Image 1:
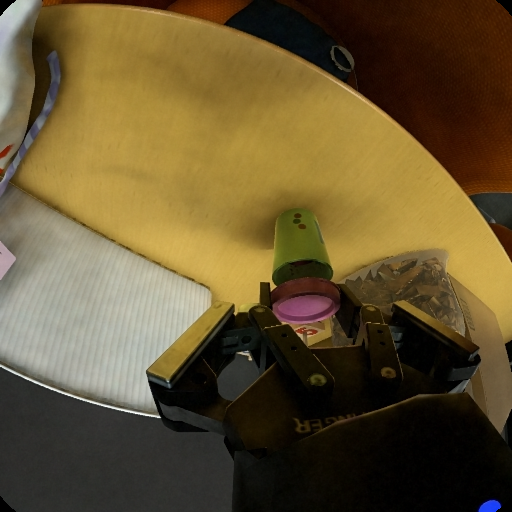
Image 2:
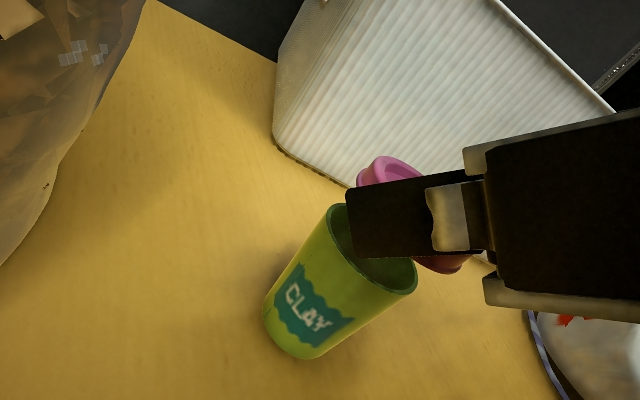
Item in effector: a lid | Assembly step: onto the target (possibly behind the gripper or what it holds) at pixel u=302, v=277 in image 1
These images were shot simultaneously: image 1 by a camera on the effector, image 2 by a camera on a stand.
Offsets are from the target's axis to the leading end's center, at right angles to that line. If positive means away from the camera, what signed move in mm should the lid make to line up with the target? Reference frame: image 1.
+2 mm

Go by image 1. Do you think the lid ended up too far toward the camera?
Yes
